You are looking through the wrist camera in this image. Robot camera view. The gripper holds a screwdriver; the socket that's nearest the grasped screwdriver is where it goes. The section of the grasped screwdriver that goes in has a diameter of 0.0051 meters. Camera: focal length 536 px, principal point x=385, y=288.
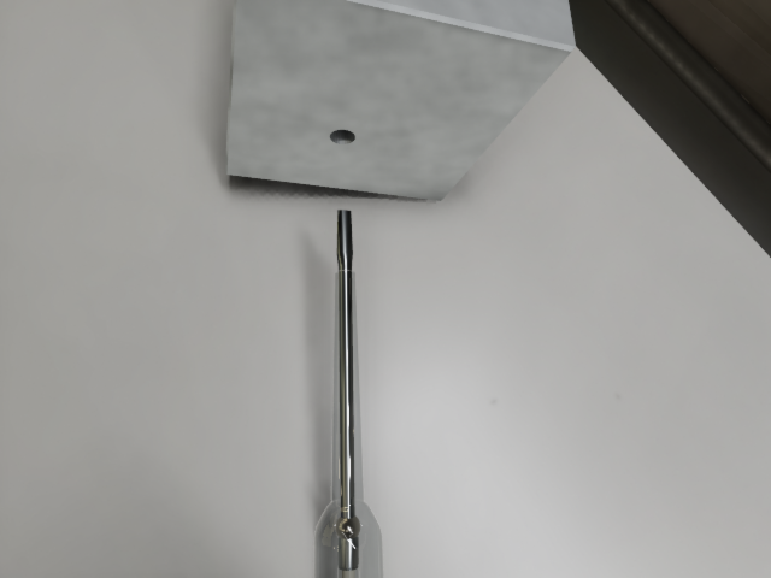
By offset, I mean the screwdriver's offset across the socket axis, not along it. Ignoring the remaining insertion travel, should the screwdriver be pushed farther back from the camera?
Yes.
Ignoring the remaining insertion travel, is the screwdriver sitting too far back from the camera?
No.
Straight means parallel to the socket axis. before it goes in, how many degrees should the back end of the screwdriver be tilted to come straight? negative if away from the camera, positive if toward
+10°
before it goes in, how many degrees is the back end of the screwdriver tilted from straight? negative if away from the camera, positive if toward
-10°
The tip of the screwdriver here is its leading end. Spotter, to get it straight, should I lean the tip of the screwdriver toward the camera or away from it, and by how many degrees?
Away from the camera, 10°
